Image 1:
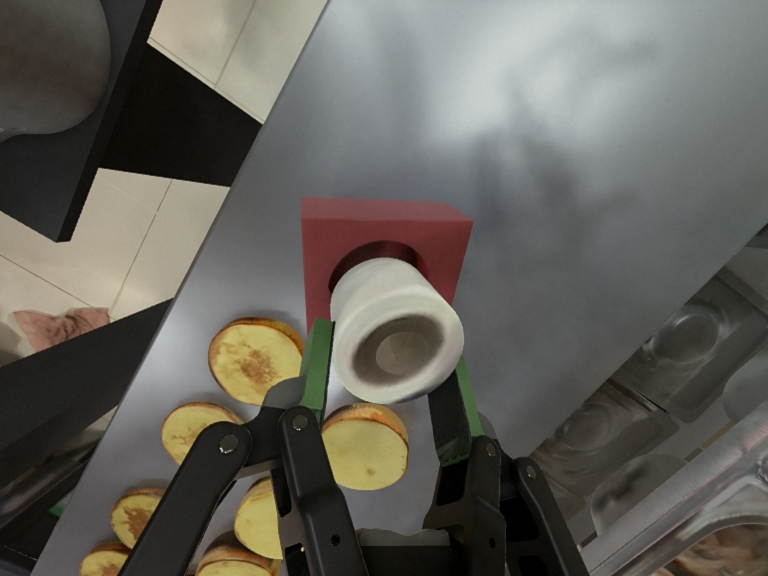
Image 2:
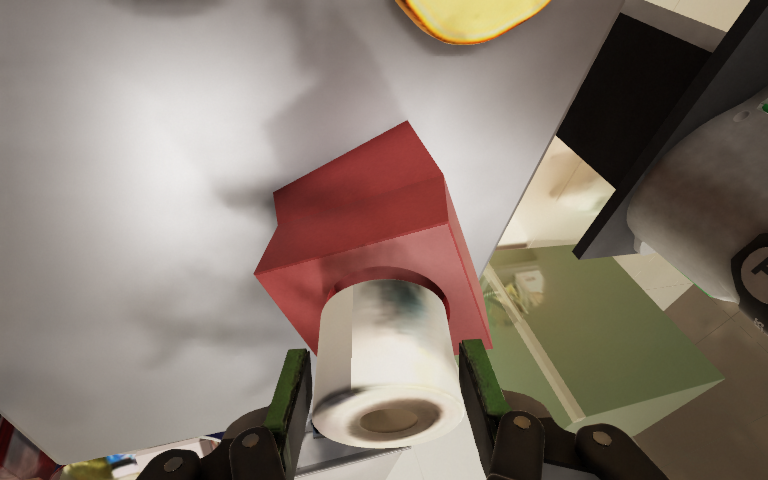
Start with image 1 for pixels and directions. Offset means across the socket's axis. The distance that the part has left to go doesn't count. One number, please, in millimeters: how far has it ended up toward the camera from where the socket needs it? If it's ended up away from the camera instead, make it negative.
-5 mm
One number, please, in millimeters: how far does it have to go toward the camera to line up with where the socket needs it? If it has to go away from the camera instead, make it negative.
+5 mm
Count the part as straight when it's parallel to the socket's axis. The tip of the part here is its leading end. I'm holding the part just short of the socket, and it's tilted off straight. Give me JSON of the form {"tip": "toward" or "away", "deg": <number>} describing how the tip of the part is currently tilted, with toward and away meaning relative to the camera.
{"tip": "away", "deg": 9}
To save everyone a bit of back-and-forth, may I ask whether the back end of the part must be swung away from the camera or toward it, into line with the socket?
Away
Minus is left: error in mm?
-3 mm
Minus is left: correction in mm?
3 mm
